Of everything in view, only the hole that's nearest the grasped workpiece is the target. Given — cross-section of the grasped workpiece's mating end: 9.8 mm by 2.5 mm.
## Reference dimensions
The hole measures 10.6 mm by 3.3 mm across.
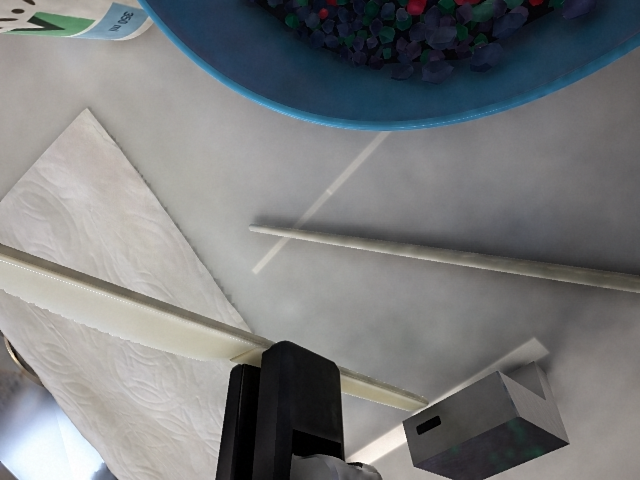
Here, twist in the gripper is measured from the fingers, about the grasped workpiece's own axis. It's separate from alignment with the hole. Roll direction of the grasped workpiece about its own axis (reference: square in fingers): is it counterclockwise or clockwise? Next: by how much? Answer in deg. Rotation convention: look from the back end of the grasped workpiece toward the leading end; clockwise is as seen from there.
2° counterclockwise
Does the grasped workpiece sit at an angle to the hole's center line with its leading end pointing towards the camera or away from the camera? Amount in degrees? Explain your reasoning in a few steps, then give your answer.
Leading end at (420, 405)
50 mm back along its center line: (331, 376)
If it were straight, that would be at (323, 360)
The difference has a component of 12.9 px towards the camera
At about 2.07 px/mm, that's 12.9 / 2.07 = 6.2 mm
Its back end leans asin(6.2 / 50) = 7° that way, so its leading end points away from the camera
=> 7° away
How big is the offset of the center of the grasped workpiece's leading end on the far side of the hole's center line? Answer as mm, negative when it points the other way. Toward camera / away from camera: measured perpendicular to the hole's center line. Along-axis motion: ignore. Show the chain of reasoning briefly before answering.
Leading end at (420, 405), hole at (428, 425)
Gap along the axis ≈ 0.7 mm
Pushed straight in, it lands at (421, 406)
Its miss has a component of 12.3 px away from the camera
Scale that way ≈ 2.33 px/mm
Offset = 12.3 / 2.33 = 5.3 mm
=> +5.3
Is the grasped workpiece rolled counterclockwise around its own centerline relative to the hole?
no
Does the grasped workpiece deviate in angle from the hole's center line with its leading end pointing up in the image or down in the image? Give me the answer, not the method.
up
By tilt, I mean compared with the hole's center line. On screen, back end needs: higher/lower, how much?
Higher, 4°
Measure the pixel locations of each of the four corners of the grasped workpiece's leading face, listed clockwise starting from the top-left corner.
(409, 405), (429, 398), (431, 405), (411, 412)
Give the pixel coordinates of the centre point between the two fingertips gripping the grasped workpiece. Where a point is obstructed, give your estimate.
(287, 363)
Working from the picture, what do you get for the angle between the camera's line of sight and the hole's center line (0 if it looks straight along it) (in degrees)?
37
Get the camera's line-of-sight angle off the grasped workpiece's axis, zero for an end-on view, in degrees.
31
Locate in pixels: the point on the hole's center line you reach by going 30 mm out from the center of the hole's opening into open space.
(372, 401)
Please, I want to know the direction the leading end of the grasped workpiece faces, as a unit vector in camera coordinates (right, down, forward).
[0.68, 0.42, 0.60]
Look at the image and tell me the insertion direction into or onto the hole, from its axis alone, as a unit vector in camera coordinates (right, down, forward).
[0.73, 0.48, 0.49]
